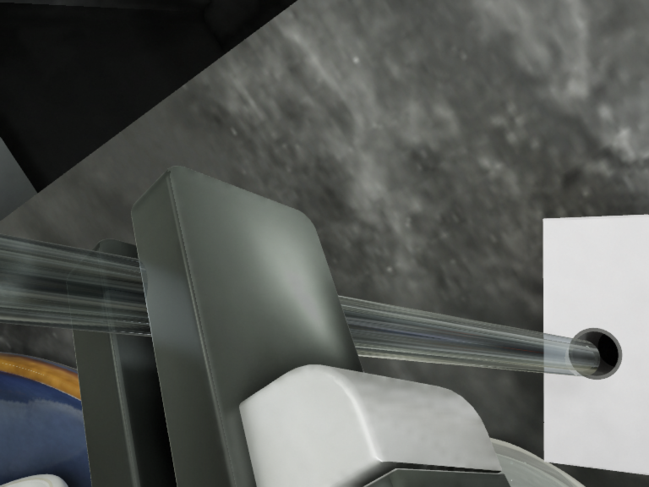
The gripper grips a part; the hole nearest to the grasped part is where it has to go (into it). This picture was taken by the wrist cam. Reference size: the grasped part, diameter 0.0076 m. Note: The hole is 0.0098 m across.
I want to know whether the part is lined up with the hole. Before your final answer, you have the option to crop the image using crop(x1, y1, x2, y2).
crop(519, 300, 649, 430)
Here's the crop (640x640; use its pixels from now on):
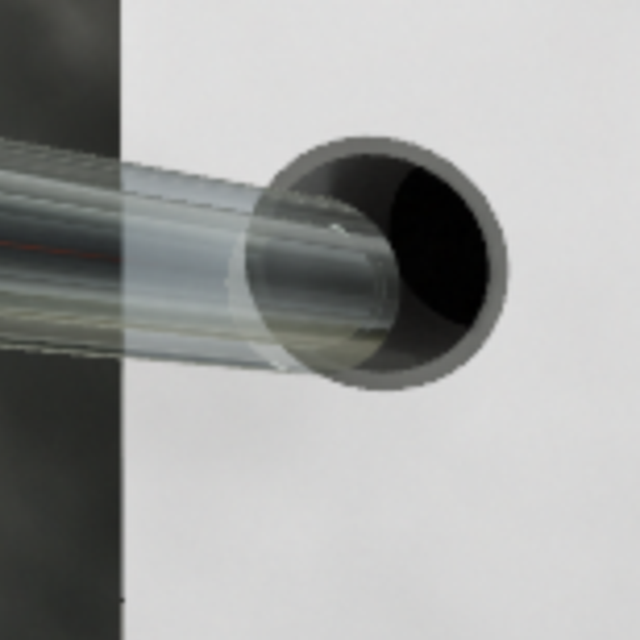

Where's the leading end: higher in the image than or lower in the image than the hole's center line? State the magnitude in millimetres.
0.3 mm lower

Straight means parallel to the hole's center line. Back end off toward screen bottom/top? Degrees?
Toward screen top, 6°

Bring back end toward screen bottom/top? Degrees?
Toward screen bottom, 6°

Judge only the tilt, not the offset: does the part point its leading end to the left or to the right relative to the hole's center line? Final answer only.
Right

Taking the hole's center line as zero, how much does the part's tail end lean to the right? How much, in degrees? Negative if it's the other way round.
-10
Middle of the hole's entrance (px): [374, 263]
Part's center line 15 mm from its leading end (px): [161, 265]
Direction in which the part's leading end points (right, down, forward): [0.66, 0.17, 0.73]
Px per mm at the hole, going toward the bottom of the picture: 22.2
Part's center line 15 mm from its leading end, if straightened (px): [228, 308]
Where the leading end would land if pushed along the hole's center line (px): [374, 270]
